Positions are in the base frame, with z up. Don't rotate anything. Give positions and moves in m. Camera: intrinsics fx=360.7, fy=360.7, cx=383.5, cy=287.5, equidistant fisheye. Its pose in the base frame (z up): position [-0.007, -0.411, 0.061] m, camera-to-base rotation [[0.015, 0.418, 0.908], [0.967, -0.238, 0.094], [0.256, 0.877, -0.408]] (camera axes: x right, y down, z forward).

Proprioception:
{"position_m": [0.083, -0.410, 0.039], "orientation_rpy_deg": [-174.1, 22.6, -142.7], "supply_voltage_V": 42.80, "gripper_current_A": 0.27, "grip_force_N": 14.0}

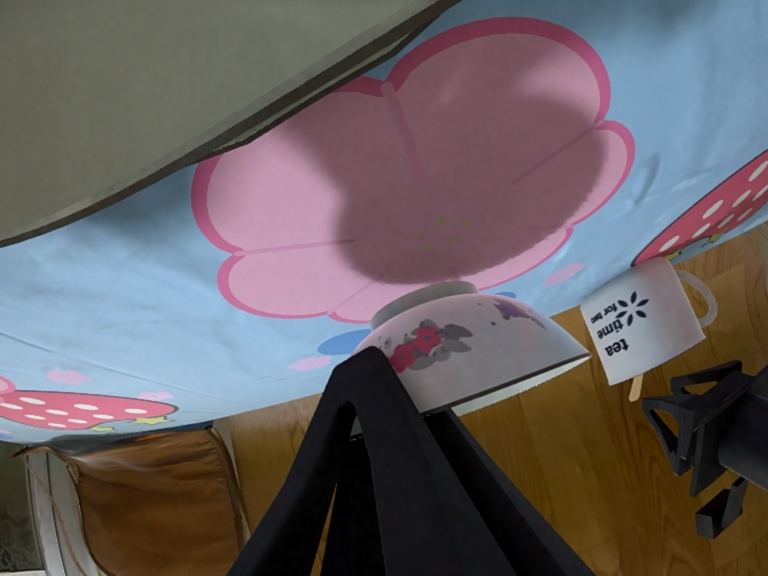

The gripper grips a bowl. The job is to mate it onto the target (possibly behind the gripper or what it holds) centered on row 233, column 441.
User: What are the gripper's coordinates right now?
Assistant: [0.083, -0.410, 0.039]
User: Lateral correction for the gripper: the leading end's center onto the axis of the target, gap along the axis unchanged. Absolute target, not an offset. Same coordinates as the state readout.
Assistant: [0.068, -0.399, 0.039]
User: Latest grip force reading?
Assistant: 14.0 N
